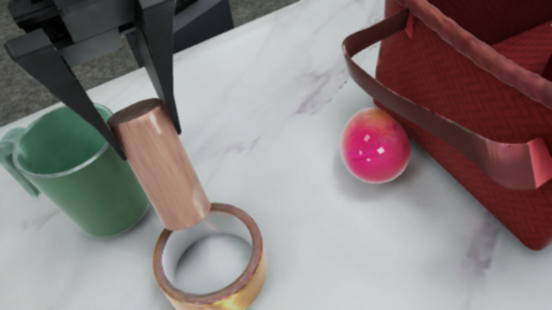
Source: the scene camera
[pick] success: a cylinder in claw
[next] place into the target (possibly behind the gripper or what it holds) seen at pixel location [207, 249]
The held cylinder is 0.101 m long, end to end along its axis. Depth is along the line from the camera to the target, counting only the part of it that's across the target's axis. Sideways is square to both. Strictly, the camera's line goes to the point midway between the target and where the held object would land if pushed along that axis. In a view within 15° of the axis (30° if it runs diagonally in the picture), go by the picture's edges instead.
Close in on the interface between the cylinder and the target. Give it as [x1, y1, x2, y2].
[80, 40, 350, 310]
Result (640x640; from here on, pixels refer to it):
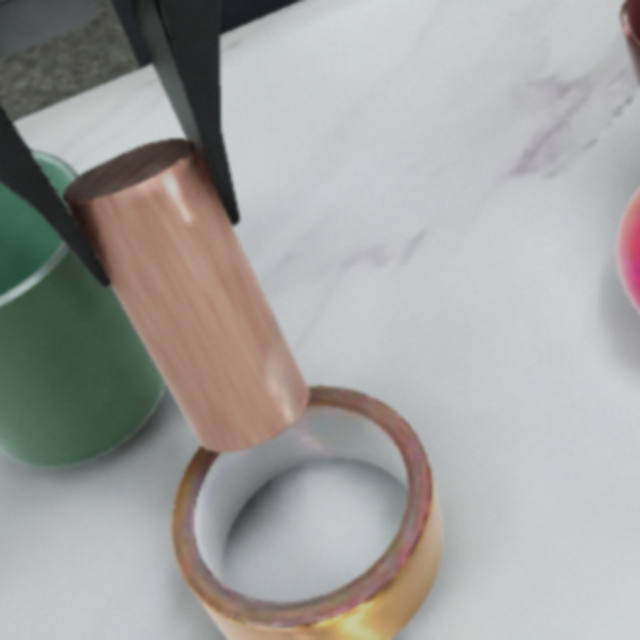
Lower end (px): [254, 413]
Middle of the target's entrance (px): [300, 496]
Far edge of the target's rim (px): [262, 417]
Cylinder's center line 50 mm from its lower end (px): [197, 299]
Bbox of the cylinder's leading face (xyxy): [197, 376, 310, 454]
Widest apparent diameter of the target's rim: 225 px
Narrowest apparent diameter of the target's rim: 185 px
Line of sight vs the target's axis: 32.0°
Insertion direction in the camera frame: [0.10, 0.66, 0.75]
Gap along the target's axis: 15.6 mm
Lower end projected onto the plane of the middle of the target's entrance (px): [265, 436]
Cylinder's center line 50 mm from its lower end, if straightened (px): [213, 329]
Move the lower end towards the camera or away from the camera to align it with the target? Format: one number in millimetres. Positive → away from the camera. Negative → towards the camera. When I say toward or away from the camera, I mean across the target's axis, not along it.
-30.6
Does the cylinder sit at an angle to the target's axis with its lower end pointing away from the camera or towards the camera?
Towards
